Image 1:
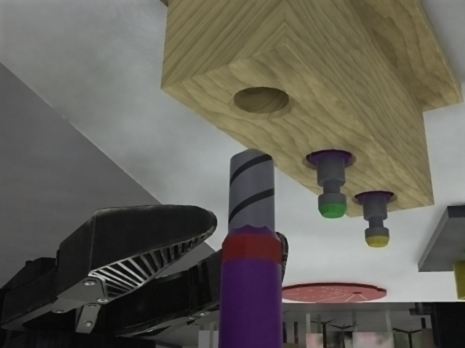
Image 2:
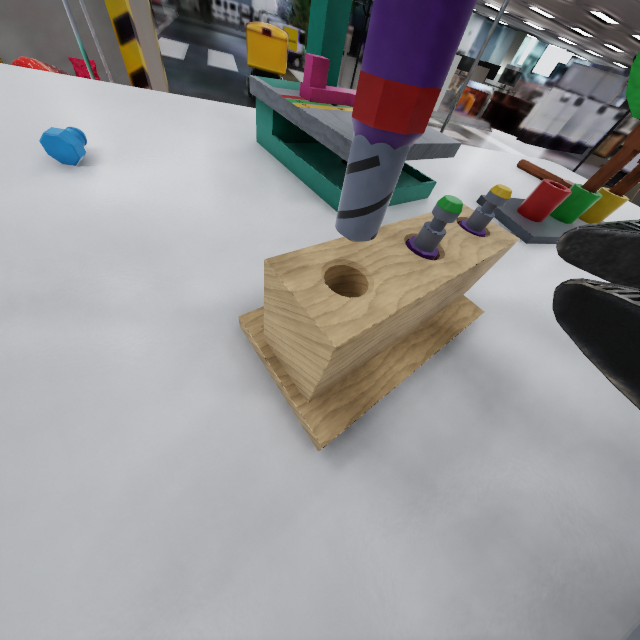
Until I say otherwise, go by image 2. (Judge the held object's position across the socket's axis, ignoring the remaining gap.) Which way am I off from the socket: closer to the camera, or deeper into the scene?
Closer to the camera.
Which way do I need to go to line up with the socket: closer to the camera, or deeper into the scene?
Deeper into the scene.
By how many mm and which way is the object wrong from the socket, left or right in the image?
2.7 mm left
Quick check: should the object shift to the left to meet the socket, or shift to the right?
It should shift to the right.
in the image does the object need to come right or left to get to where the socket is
right
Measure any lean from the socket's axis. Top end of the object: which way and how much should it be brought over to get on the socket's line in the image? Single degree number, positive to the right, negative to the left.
3.2°
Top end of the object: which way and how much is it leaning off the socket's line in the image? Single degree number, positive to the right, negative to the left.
-3.2°
